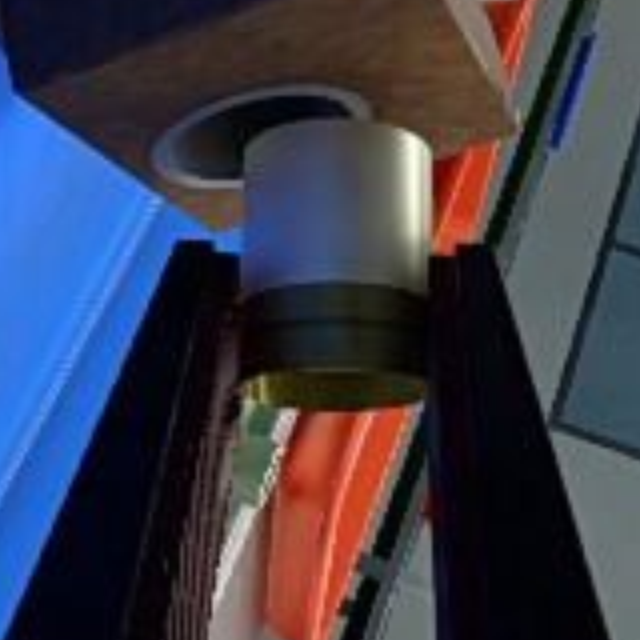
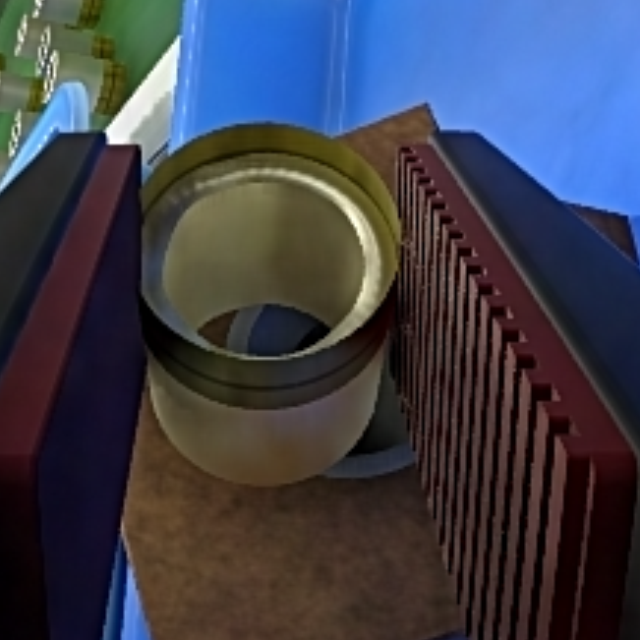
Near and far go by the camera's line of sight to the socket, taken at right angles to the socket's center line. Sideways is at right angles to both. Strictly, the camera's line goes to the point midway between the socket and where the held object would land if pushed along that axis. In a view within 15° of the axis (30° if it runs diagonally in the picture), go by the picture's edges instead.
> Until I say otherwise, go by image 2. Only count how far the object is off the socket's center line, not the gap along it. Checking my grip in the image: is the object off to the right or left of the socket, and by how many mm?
Left, 10.0 mm
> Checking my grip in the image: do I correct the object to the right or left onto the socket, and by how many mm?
Right, 10.0 mm
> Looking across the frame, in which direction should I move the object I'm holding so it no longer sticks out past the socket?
To the right.
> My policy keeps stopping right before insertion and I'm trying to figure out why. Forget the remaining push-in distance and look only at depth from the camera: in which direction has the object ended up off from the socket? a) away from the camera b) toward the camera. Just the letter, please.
b
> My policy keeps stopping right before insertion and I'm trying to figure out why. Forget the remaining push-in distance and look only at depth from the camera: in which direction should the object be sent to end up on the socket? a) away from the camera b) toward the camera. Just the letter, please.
a
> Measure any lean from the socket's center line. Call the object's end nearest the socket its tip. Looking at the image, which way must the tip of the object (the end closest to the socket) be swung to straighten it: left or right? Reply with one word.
right
